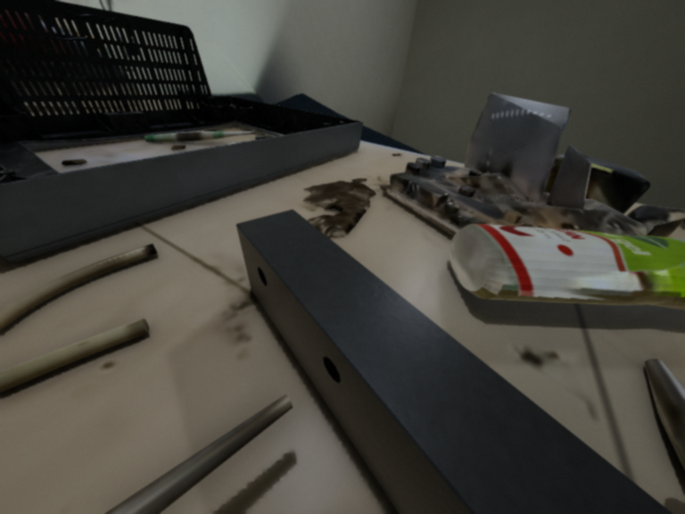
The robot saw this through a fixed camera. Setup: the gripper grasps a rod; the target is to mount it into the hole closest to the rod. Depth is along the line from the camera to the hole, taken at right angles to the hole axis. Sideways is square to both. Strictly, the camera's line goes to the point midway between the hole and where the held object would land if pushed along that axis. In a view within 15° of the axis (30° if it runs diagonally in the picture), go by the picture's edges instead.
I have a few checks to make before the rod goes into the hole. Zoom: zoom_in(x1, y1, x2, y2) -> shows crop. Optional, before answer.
zoom_in(120, 264, 370, 514)
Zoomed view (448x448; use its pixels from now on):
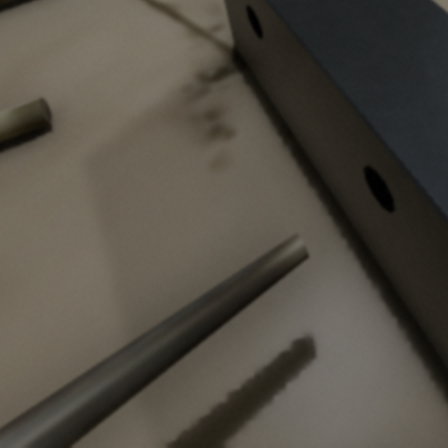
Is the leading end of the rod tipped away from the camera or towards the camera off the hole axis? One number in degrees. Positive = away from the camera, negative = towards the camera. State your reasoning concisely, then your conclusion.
Leading end at (302, 244)
30 mm back along its center line: (64, 417)
If it were straight, that would be at (65, 420)
The difference has a component of 1.0 px towards the camera
At about 3.64 px/mm, that's 1.0 / 3.64 = 0.3 mm
Its tail end leans asin(0.3 / 30) = 1° that way, so its leading end points away from the camera
Answer: +1
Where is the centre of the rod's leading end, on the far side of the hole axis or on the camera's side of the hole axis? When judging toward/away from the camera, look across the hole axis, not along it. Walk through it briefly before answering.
Leading end at (302, 244), hole at (378, 188)
Gap along the axis ≈ 15.1 mm
Pushed straight in, it lands at (381, 186)
Its miss has a component of 4.1 px towards the camera
Scale that way ≈ 1.82 px/mm
Offset = 4.1 / 1.82 = 2.3 mm
Answer: Camera's side
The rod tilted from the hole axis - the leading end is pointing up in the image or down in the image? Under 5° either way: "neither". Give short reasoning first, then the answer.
Leading end at (302, 244)
30 mm back along its center line: (64, 417)
If it were straight, that would be at (65, 420)
The difference has a component of 3.3 px up in the image
At about 10.06 px/mm, that's 3.3 / 10.06 = 0.3 mm
Its tail end leans asin(0.3 / 30) = 1° that way, so its leading end points down in the image
Answer: neither
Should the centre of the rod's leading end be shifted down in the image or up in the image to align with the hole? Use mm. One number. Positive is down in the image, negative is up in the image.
0.0
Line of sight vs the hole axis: 73°
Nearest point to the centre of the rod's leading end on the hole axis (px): (301, 246)
